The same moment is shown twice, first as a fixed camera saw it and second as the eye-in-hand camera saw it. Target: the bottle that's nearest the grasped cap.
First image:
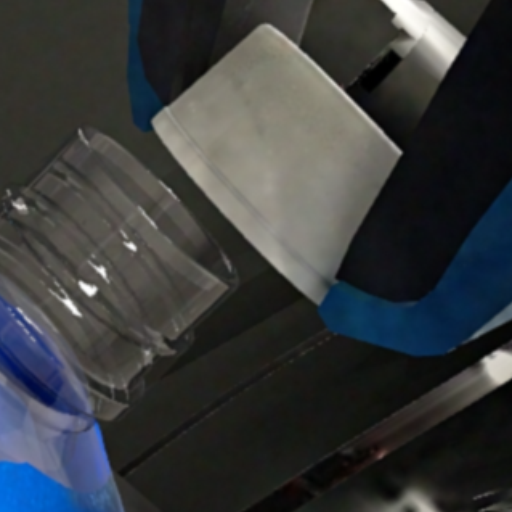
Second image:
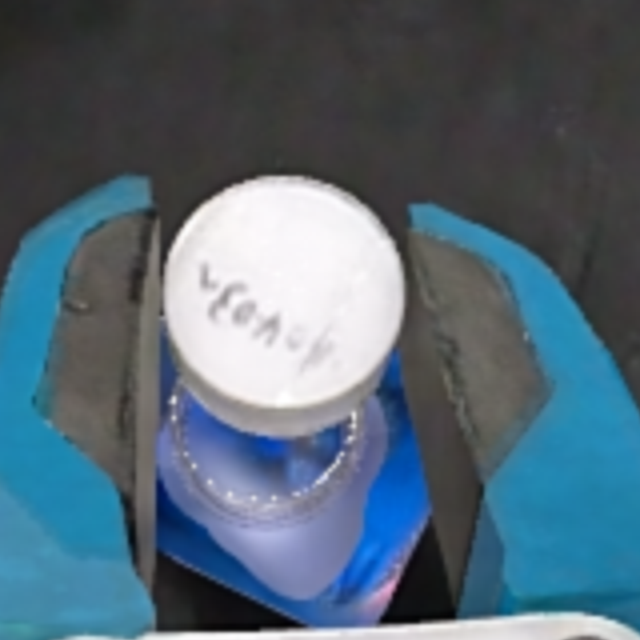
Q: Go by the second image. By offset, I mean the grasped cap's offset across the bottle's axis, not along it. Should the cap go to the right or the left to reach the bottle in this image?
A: The left
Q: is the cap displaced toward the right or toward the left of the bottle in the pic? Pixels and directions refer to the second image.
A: toward the right
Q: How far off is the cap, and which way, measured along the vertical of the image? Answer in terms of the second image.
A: 15.3 mm toward the top
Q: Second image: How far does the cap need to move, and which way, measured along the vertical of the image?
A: 15.3 mm toward the bottom
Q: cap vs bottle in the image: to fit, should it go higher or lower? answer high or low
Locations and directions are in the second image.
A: low
